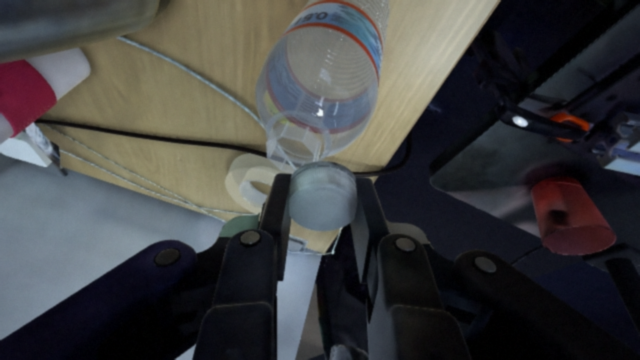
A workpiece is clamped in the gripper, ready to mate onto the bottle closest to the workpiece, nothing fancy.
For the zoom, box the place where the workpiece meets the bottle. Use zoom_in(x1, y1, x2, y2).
zoom_in(210, 80, 410, 280)
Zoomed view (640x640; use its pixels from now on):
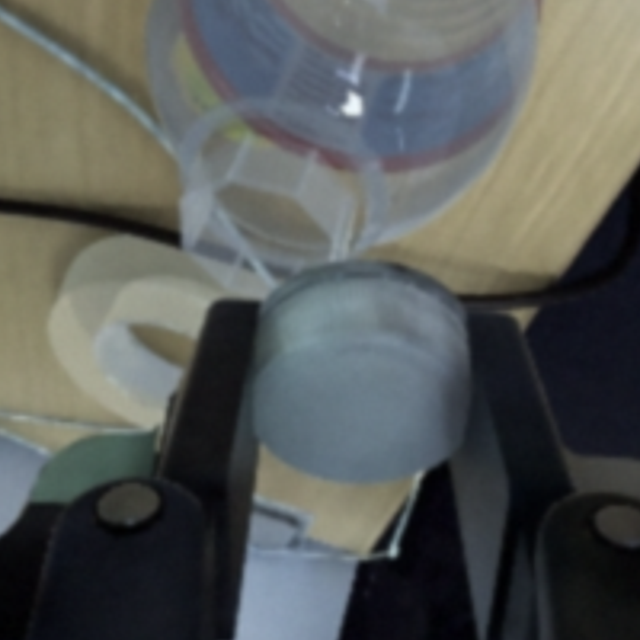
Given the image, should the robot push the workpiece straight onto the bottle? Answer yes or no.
No. Tilt the workpiece's rear end 10° left and 10° away from the camera, pivoting on its leading end. Move the workpiece 17.0 mm left and 2.3 mm towards the camera. Then push it straight on.
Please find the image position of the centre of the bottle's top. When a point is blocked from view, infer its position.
(260, 244)
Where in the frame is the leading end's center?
(361, 346)
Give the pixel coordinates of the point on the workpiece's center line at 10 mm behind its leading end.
(362, 403)
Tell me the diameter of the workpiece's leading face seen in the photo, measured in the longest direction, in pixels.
223 px
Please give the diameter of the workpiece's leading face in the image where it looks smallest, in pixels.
161 px
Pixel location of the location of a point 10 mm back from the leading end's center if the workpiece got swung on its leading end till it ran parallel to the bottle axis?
(344, 407)
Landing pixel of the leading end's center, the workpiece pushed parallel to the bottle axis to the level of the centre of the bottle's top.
(375, 296)
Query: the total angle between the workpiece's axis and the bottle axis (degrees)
14°
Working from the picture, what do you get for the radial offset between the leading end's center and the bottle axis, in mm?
17.1 mm
